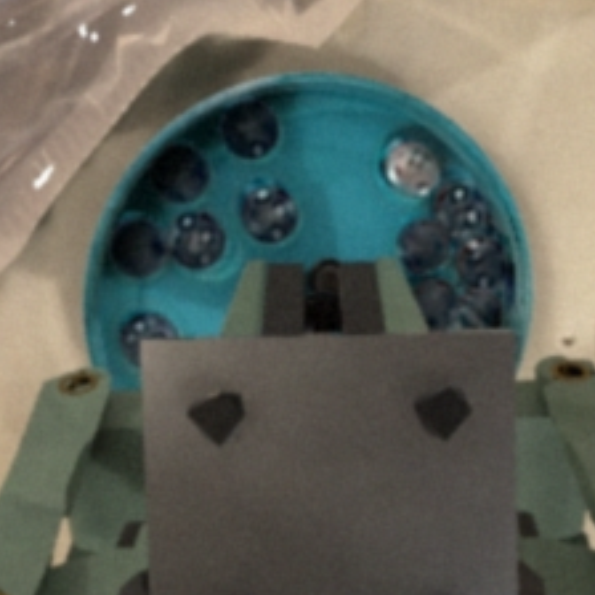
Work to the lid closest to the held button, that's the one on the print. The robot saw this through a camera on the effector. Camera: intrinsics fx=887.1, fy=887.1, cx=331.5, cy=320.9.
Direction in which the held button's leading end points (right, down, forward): [-0.03, -0.54, 0.84]
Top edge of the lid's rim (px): [321, 80]
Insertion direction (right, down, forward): [-0.22, -0.18, 0.96]
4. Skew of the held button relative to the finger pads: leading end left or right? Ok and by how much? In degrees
Unclear from this view: somewhere between 5° left and 35° right. A closer look or another angle would help.
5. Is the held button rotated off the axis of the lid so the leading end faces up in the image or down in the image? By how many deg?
Can't tell exactly from this view: probably between 31° up and 8° down. I'd look again from closer, or from another side.
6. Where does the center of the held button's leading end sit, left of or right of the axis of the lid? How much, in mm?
Left, 1 mm
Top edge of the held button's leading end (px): [323, 289]
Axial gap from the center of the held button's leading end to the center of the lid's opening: 6 mm
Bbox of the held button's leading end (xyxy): [292, 289, 353, 340]
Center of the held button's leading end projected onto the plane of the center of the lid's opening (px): [317, 311]
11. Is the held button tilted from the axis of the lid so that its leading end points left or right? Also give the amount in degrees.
Hard to tell from this view: probably between 16° left and 23° right. I'd look again from closer, or from another side.
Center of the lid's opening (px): [321, 309]
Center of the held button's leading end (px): [322, 315]
